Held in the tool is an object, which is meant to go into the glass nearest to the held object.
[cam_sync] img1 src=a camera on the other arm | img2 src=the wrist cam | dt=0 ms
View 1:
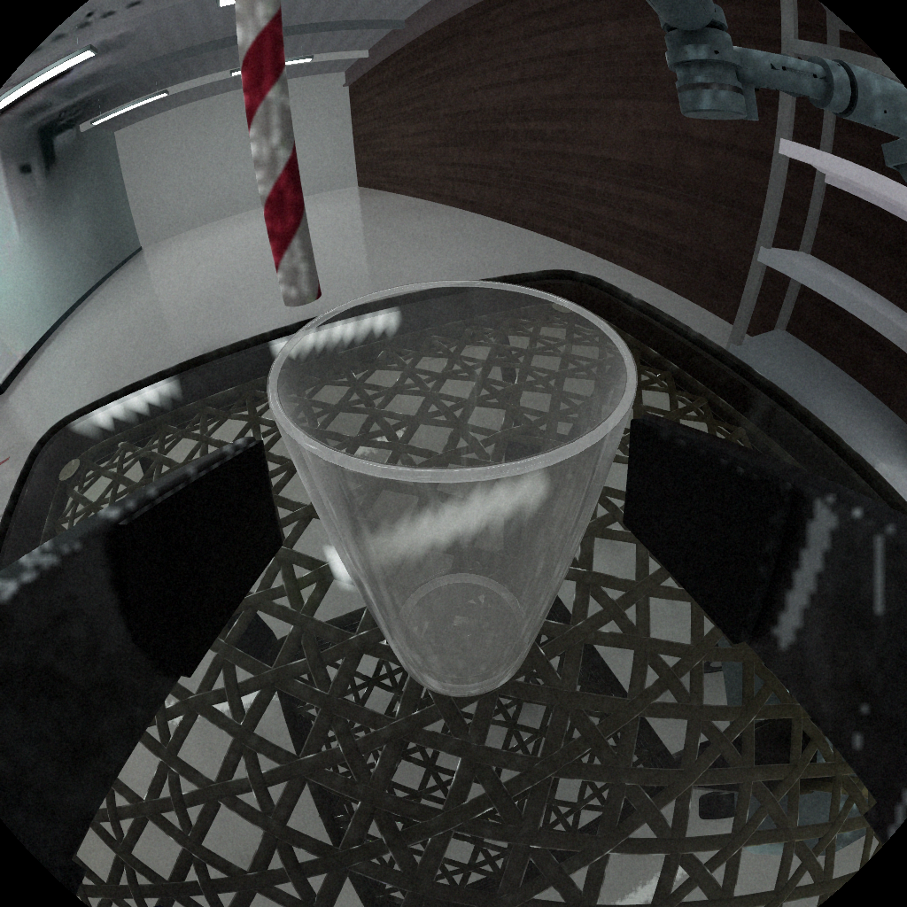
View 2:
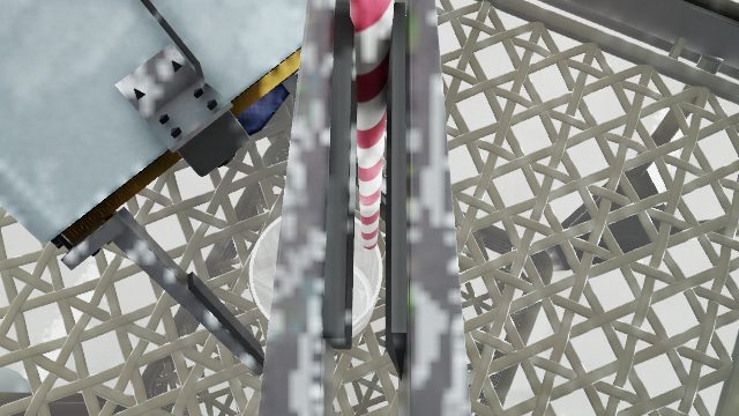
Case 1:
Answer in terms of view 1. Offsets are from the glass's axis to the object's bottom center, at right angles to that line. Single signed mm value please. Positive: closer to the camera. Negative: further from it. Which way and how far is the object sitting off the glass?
-11.7
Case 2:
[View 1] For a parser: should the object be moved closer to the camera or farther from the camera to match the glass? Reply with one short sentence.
It should be moved closer to the camera.
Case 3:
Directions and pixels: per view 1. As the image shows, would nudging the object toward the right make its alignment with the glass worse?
No
